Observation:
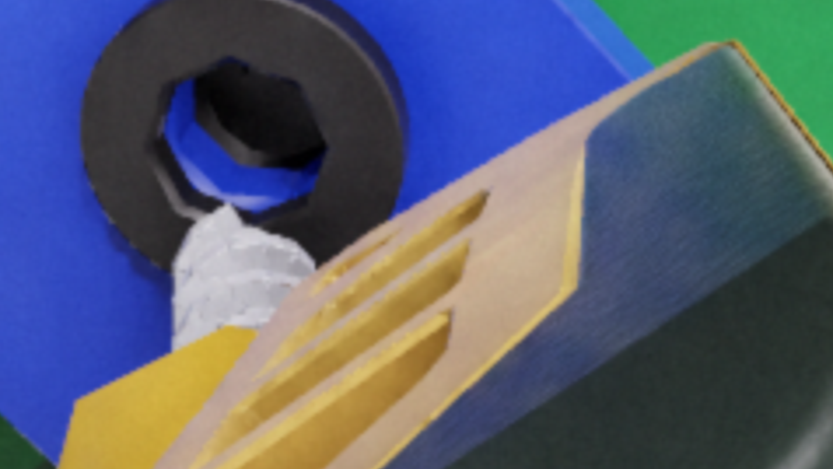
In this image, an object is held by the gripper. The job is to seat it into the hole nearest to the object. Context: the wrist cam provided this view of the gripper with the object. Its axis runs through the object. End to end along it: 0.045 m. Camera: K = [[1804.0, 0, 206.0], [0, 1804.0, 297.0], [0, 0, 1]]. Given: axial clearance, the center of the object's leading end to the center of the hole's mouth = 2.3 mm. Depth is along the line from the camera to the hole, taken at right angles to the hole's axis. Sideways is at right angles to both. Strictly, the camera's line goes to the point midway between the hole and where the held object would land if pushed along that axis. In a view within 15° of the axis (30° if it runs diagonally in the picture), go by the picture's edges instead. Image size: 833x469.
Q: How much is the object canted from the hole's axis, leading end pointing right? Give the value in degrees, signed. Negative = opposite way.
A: -15
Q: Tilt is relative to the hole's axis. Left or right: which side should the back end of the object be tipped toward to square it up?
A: Left
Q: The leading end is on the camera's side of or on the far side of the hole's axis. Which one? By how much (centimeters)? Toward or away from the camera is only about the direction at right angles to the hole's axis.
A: Far side, 0.6 cm
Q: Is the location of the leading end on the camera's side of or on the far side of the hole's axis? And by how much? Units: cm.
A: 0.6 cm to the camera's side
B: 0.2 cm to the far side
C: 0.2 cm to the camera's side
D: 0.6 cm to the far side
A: D
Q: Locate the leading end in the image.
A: (242,260)
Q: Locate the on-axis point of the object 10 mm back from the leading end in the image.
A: (247,335)
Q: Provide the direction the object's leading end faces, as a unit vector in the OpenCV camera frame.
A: [-0.01, -0.53, 0.85]
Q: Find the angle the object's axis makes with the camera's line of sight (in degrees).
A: 31 degrees
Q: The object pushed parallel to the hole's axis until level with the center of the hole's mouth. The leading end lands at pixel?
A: (249,246)
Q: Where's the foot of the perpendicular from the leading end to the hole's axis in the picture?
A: (230,162)
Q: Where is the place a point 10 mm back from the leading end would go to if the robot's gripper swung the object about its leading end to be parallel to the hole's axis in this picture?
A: (210,324)
